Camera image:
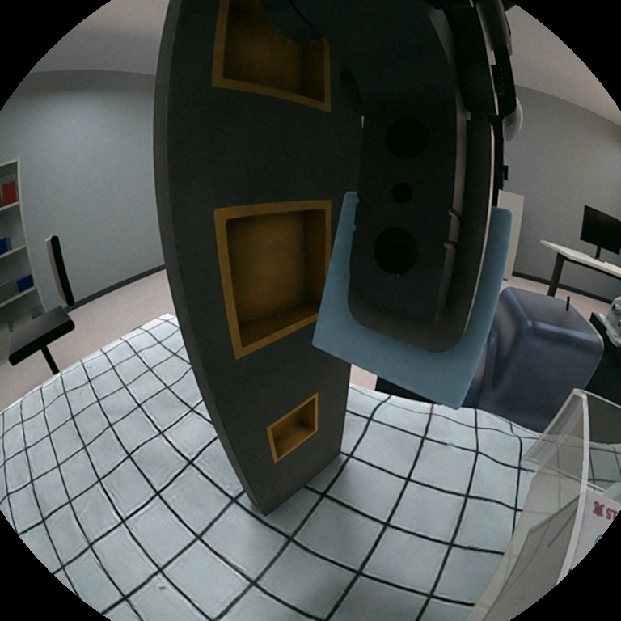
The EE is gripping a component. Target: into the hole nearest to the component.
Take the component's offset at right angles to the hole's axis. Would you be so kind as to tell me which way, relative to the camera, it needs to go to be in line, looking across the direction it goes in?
Toward the camera
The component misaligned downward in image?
No
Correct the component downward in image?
Yes
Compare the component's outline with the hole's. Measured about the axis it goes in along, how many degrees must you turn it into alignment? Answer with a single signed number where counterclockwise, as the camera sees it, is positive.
+20 degrees
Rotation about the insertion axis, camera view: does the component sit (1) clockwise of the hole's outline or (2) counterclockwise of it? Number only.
1
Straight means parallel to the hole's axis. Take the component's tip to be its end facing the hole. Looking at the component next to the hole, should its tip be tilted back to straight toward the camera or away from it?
Its tip should be tilted back away from the camera.
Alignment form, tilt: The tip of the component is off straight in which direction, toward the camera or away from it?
The tip is off straight by 2° toward the camera.
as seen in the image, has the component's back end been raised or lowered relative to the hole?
it's been raised.
